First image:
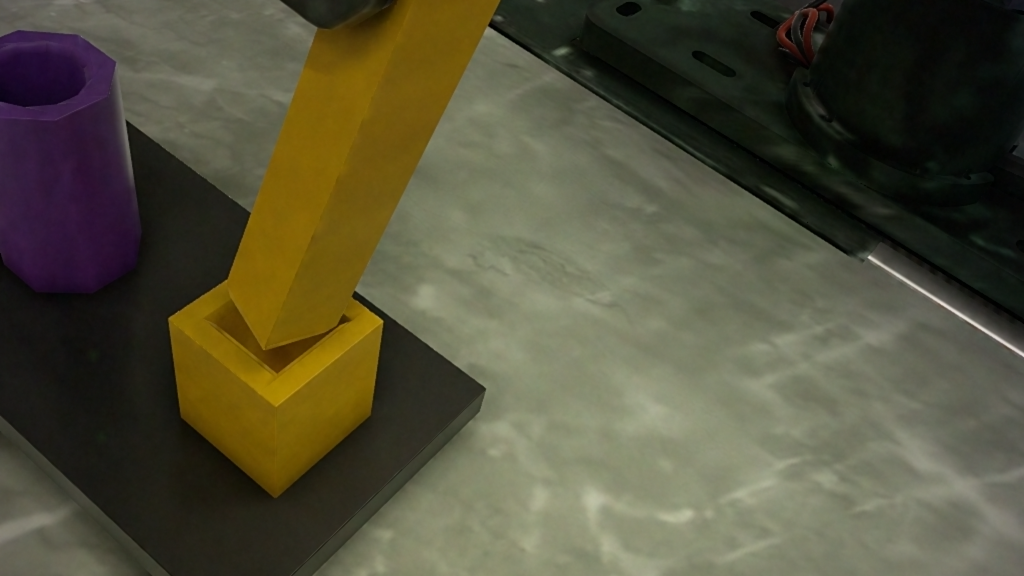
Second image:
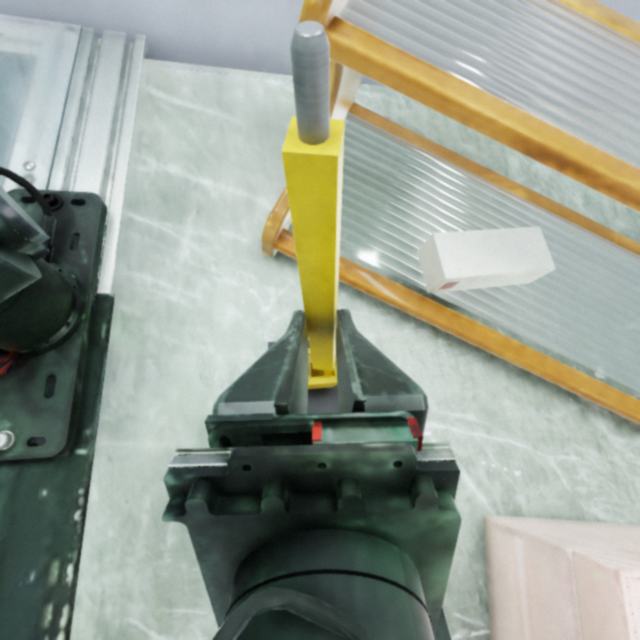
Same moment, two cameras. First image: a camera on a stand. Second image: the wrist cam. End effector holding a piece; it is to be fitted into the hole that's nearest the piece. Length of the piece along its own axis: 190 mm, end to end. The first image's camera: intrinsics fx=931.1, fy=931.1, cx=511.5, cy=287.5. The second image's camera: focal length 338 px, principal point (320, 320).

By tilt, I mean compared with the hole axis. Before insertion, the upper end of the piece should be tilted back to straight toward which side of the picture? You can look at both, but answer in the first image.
Left
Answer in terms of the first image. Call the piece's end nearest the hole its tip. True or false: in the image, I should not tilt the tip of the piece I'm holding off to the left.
True
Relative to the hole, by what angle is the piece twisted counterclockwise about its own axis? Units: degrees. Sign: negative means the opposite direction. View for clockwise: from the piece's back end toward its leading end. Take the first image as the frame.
-15
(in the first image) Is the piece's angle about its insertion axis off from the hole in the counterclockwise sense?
No.
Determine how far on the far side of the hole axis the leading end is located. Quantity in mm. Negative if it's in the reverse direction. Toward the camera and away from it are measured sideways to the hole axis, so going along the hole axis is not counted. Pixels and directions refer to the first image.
-2.2
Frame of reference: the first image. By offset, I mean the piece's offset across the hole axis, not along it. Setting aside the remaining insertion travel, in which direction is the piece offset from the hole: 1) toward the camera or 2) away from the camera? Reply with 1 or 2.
1
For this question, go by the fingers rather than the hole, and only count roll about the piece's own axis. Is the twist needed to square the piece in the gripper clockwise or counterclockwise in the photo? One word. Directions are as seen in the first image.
counterclockwise
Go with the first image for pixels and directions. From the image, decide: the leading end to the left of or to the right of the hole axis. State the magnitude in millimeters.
left, 0.1 mm
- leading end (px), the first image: (278, 314)
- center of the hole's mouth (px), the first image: (278, 319)
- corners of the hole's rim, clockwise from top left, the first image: (206, 318), (280, 268), (348, 320), (276, 375)
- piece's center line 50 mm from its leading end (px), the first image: (375, 88)
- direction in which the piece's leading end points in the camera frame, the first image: [-0.43, 0.63, 0.65]
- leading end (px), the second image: (324, 362)
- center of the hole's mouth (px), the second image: (321, 365)
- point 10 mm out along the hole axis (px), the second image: (323, 362)
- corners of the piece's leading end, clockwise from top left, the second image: (316, 352), (334, 354), (332, 372), (313, 369)
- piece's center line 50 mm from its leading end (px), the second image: (323, 331)
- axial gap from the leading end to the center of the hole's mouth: 4.0 mm
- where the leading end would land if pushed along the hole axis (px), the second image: (323, 363)
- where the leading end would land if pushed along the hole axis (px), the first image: (277, 329)
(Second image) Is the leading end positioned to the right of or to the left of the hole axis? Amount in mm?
right, 1.4 mm
